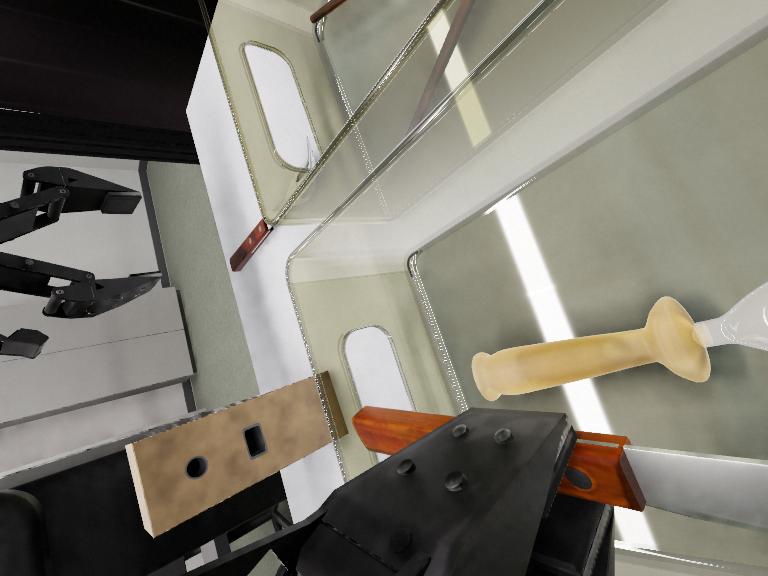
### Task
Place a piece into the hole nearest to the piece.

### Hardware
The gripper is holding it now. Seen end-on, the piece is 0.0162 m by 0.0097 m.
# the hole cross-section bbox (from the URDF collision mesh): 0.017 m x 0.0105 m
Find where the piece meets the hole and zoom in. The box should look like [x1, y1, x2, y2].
[190, 300, 460, 570]
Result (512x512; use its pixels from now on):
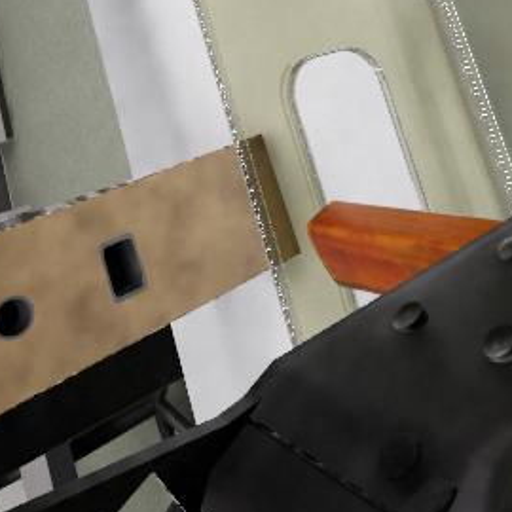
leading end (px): (333, 241)
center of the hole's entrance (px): (123, 267)
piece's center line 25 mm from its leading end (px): (407, 254)
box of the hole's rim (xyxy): [101, 236, 145, 299]
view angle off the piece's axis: 34°
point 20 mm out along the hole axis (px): (145, 264)
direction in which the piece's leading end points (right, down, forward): [-0.59, 0.21, 0.78]
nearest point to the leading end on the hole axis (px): (325, 242)
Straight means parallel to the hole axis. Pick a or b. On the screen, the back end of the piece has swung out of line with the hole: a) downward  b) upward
a
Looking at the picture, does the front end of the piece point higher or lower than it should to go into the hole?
higher
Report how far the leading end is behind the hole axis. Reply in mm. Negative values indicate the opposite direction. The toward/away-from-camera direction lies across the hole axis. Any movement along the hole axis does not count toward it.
2.1
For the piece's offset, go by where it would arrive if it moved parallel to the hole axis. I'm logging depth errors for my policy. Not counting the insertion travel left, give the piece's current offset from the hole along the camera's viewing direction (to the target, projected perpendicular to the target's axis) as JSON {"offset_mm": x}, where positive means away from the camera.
{"offset_mm": 2.1}
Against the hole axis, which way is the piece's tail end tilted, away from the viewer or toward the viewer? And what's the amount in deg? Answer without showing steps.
toward, 2°
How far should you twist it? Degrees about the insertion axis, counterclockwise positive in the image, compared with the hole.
-16
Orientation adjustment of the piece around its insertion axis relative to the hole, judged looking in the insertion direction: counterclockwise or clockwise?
clockwise
